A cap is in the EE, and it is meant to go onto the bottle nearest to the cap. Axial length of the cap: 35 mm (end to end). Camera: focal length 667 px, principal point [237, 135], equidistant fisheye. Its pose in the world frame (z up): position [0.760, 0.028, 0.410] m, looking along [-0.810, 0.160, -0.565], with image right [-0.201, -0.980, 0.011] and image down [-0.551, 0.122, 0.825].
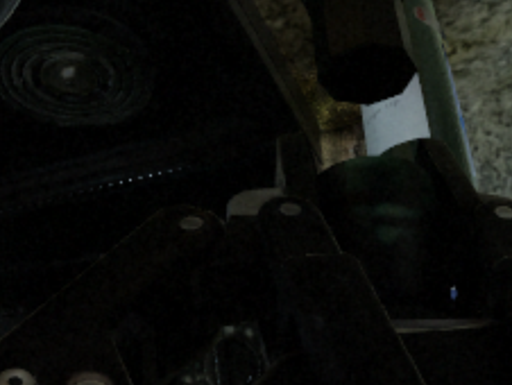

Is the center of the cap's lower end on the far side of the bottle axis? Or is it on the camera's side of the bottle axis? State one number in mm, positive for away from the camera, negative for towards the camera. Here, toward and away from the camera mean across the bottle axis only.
+7
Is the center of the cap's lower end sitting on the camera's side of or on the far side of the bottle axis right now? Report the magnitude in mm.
far side, 7 mm
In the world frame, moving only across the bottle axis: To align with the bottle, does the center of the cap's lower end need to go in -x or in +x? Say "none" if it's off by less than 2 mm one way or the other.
+x
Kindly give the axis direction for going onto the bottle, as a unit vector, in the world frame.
[0.00, 0.00, -1.00]
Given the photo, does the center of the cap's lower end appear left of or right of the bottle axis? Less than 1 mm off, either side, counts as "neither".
left
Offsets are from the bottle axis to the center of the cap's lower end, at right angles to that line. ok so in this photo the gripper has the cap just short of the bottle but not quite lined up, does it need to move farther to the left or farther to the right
farther to the right
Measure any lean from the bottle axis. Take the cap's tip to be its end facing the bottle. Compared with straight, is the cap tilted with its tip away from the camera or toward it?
It's tilted with its tip away from the camera.
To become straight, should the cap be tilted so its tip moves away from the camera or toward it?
It should be tilted so its tip moves toward the camera.
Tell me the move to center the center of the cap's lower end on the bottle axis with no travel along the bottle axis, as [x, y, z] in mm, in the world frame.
[7.1, -3.5, 0.0]
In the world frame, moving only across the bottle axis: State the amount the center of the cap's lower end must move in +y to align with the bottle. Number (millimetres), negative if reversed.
-3
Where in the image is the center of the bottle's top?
[367, 75]
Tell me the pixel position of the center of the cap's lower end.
[369, 196]
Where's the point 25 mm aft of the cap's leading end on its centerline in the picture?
[379, 290]
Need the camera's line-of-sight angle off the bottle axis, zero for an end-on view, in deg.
51 degrees
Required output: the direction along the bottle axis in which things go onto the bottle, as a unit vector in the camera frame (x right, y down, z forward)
[-0.01, -0.83, 0.56]
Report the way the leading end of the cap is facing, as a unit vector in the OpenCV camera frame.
[0.02, -0.76, 0.65]
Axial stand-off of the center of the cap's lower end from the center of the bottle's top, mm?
30 mm
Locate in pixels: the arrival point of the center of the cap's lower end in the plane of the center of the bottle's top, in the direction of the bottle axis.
[355, 94]
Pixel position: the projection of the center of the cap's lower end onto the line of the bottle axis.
[383, 179]
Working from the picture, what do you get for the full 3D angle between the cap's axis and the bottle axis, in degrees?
7 degrees
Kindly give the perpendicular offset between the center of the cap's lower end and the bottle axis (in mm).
8 mm
